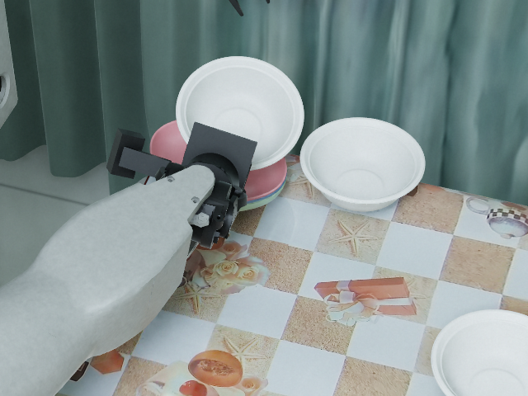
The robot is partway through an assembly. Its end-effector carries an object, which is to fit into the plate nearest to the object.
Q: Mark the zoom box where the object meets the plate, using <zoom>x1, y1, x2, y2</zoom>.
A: <zoom>110, 50, 380, 320</zoom>
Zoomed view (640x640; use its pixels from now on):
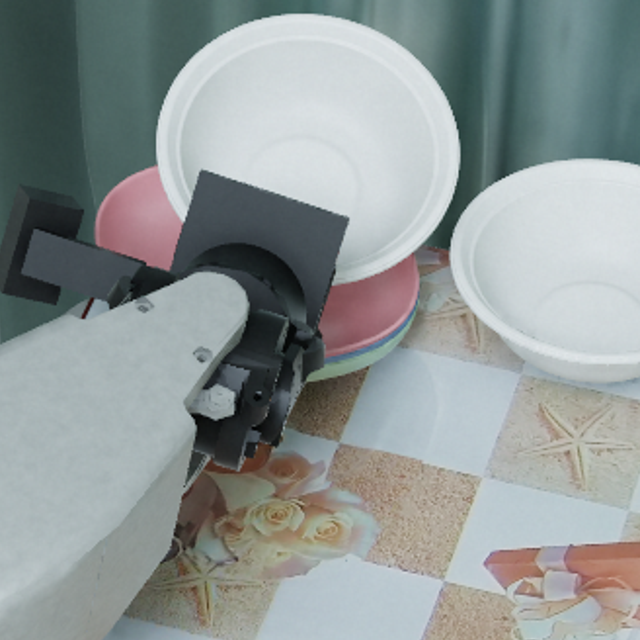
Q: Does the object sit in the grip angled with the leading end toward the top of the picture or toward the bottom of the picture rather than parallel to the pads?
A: down
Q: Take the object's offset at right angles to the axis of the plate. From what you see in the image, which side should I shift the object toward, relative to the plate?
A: The left
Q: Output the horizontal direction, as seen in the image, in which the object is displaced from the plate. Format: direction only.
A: right
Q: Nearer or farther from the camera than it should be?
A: farther
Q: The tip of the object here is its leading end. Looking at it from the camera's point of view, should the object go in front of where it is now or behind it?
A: front
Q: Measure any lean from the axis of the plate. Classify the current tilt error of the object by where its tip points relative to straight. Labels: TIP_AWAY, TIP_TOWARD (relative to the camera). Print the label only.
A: TIP_AWAY
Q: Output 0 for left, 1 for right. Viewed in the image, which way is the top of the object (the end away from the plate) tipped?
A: 1
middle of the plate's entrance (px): (255, 252)
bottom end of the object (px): (300, 190)
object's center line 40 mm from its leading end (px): (307, 149)
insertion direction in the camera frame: [-0.02, 0.71, 0.70]
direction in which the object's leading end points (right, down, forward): [-0.10, 0.42, 0.90]
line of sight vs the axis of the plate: 47°
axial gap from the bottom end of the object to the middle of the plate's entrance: 29 mm
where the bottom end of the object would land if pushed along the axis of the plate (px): (300, 236)
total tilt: 21°
